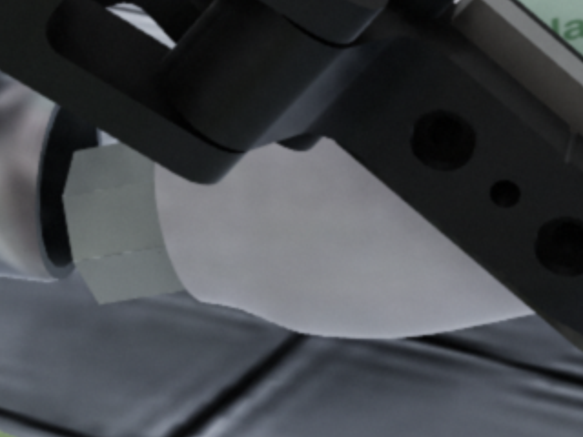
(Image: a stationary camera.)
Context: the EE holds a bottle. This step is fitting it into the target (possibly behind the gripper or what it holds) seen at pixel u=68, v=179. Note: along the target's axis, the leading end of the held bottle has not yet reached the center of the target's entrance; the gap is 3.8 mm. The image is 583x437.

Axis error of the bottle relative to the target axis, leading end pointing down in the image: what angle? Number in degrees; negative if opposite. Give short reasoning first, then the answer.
Leading end at (98, 226)
30 mm back along its center line: (331, 183)
If it were straight, that would be at (340, 252)
The difference has a component of 67.2 px up in the image
At about 8.53 px/mm, that's 67.2 / 8.53 = 7.9 mm
Its back end leans asin(7.9 / 30) = 15° that way, so its leading end points down in the image
So: +15

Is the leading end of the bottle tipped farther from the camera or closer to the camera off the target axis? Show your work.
If it were straight, the bottle would be seen about 73° from end-on
It's seen about 67° from end-on
Its back end leans 73 - 67 = 6° closer to the camera, so its leading end points farther from the camera
So: Farther

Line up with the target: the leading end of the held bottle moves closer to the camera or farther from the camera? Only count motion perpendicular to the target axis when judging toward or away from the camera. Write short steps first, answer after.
Leading end at (98, 226), target at (68, 179)
Gap along the axis ≈ 3.8 mm
Pushed straight in, it lands at (69, 223)
Its miss has a component of 5.0 px farther from the camera
Scale that way ≈ 2.48 px/mm
Offset = 5.0 / 2.48 = 2.0 mm
So: Closer

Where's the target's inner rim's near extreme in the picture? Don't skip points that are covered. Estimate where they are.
(40, 175)

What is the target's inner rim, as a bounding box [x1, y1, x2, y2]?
[39, 92, 95, 267]

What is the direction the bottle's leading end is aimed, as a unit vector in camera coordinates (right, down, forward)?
[-0.91, 0.19, 0.36]

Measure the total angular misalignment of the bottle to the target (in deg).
17°
